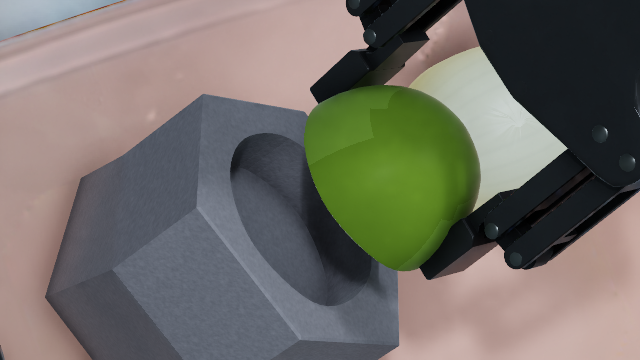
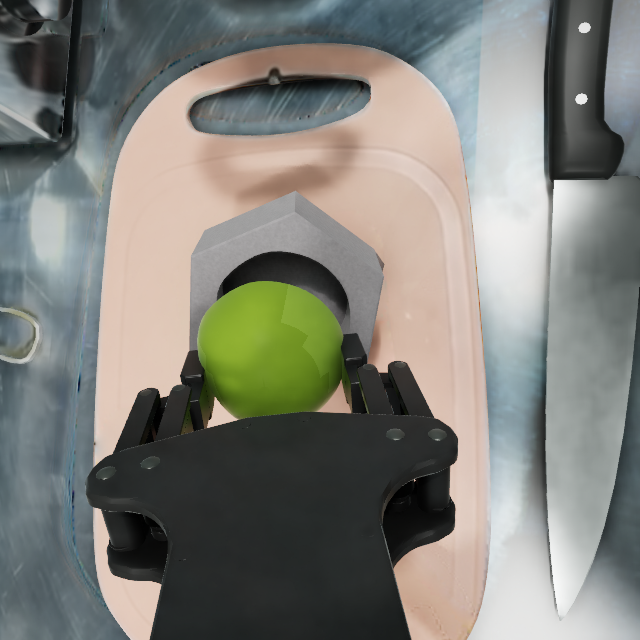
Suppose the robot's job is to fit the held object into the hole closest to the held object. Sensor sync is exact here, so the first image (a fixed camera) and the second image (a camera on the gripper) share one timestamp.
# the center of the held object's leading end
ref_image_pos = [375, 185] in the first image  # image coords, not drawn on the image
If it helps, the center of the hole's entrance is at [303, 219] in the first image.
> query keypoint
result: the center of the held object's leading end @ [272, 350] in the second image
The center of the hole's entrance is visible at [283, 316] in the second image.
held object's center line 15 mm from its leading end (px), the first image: [415, 157]
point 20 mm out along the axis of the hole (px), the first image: [355, 182]
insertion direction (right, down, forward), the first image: [-0.70, 0.50, 0.50]
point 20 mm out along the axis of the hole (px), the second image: [282, 340]
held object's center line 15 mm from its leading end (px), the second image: [270, 371]
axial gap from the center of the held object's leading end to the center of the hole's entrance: 24.3 mm
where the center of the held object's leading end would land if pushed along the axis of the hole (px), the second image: [275, 320]
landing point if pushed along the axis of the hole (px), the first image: [312, 229]
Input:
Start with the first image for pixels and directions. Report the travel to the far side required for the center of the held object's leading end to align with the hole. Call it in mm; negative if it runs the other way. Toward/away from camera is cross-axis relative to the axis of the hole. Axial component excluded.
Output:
-0.7
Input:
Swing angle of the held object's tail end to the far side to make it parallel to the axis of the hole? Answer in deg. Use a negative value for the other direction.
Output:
1
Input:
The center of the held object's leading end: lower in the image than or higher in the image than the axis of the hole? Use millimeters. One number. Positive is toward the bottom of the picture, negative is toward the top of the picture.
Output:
3.9
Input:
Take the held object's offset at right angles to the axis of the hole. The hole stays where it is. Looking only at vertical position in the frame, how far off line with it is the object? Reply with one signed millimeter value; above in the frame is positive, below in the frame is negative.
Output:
-3.9 mm
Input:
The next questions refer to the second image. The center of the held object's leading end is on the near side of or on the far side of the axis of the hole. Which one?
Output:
far side
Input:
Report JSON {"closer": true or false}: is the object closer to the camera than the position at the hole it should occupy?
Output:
{"closer": false}
